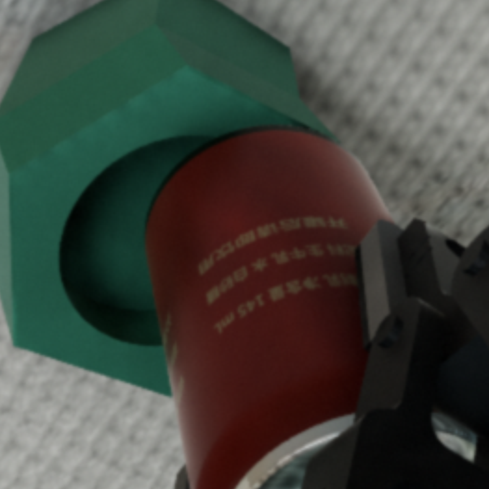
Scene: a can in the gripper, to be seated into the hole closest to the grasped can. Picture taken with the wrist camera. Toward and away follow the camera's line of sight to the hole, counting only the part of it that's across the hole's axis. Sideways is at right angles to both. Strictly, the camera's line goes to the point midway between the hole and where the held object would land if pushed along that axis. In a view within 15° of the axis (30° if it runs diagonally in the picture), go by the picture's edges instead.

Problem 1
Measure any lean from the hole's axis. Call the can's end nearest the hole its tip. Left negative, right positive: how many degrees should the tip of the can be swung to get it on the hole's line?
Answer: -9.2°
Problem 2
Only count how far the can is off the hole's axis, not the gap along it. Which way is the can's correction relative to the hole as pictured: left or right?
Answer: Left
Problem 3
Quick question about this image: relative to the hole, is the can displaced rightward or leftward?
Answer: It's displaced rightward.
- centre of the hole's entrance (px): (179, 245)
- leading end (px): (261, 227)
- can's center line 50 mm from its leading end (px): (314, 377)
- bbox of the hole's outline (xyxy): [58, 136, 292, 345]
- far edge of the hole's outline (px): (231, 323)
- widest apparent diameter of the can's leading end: 236 px
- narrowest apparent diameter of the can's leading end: 191 px
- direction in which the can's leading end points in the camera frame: [-0.17, -0.52, 0.84]
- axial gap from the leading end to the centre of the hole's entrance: 6.1 mm
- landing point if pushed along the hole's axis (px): (252, 213)
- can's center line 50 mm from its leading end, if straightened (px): (354, 359)
